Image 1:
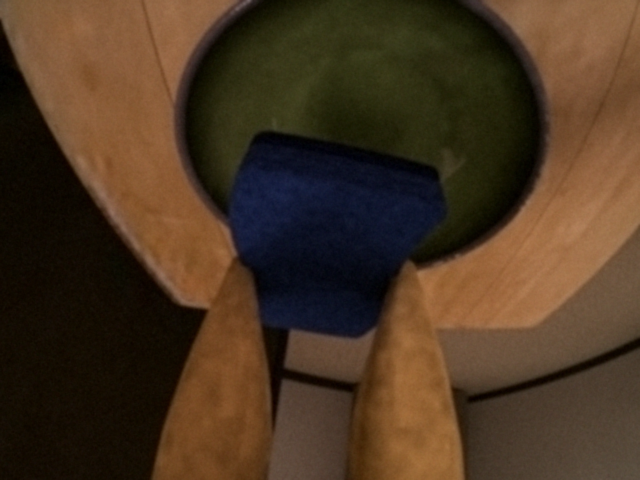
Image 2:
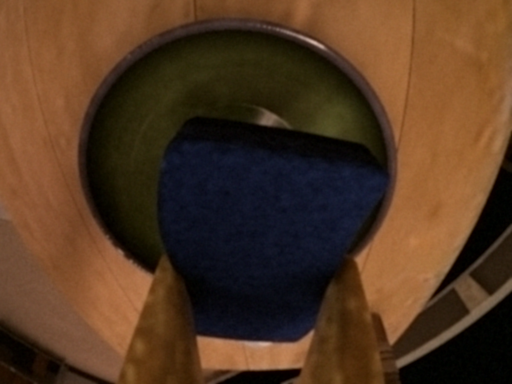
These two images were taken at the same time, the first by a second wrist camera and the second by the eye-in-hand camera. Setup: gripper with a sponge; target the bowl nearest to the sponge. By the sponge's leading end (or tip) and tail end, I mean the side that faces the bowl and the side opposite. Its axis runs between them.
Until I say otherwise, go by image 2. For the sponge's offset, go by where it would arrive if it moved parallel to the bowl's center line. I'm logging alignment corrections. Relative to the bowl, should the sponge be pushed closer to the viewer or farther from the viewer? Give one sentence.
It should be pushed farther from the viewer.

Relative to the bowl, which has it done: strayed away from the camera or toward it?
toward

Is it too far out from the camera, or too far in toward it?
Too far in toward the camera, 9.7 mm.

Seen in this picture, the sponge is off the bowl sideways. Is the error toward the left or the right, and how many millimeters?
Toward the right, 14.8 mm

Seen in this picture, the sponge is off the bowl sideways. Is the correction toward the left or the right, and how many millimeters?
Toward the left, 14.8 mm
